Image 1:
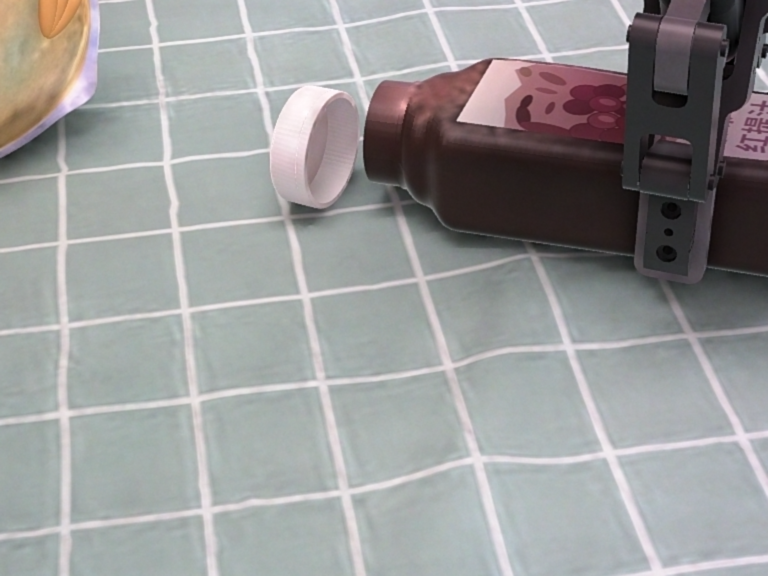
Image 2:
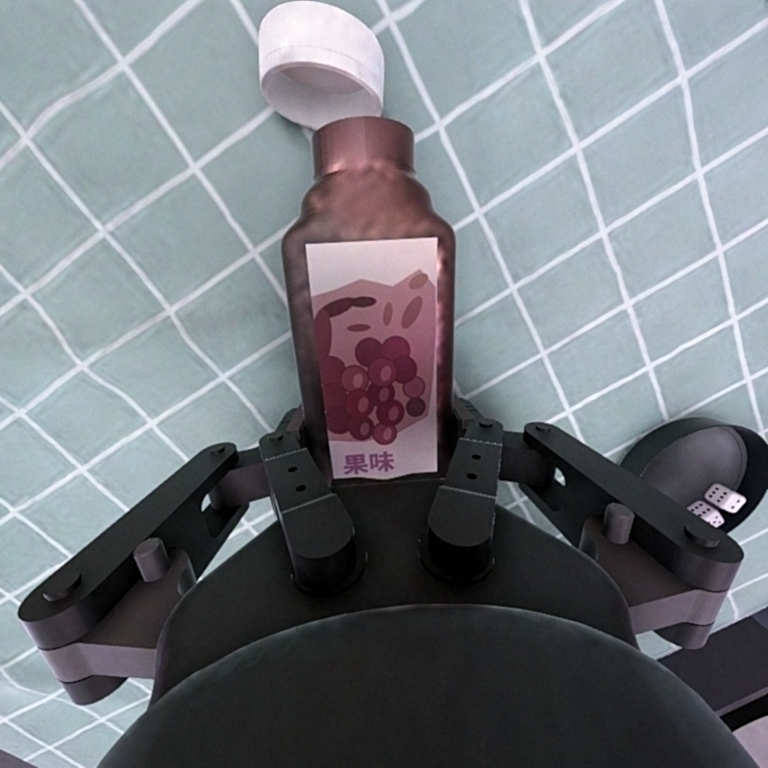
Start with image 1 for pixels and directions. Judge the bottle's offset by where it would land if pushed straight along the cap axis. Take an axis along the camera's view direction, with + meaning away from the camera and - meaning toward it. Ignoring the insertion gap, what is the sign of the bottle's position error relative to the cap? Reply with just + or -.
+
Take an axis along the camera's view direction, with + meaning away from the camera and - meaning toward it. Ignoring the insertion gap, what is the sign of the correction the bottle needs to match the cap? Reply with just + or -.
-
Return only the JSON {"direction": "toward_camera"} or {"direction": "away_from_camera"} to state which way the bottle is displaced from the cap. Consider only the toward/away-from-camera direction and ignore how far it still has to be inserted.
{"direction": "away_from_camera"}
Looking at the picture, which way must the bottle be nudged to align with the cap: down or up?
Down
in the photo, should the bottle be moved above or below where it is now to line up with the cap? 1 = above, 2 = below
2
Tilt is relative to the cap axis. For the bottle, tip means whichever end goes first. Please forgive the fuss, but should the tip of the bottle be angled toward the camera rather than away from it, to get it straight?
No
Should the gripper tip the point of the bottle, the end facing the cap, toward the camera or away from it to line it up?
Away from it
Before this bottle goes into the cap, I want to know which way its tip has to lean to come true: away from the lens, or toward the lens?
Away from the lens
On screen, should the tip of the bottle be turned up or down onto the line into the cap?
up
